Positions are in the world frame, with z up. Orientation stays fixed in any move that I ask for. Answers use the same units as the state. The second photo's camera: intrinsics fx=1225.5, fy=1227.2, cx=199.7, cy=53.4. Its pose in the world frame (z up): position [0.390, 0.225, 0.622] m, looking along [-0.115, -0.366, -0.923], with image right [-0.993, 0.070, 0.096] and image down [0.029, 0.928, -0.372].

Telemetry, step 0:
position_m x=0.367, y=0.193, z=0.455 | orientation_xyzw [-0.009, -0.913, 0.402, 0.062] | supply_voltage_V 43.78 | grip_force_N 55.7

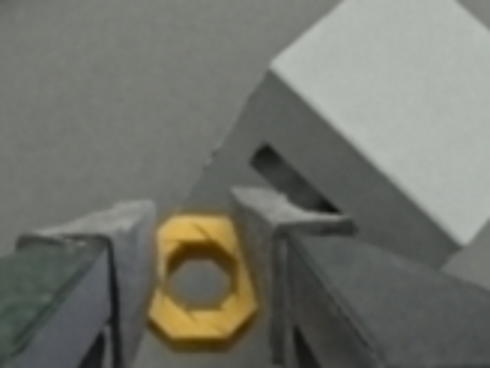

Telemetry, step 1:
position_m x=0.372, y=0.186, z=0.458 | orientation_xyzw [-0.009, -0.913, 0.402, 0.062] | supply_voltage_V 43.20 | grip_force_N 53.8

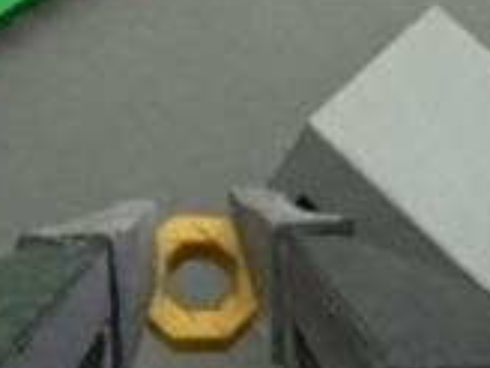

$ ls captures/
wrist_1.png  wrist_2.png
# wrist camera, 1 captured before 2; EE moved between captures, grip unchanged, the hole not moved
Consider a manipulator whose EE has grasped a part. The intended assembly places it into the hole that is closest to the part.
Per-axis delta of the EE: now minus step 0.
x=0.005, y=-0.007, z=0.003

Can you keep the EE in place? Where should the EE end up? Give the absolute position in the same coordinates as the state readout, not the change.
x=0.372, y=0.186, z=0.458
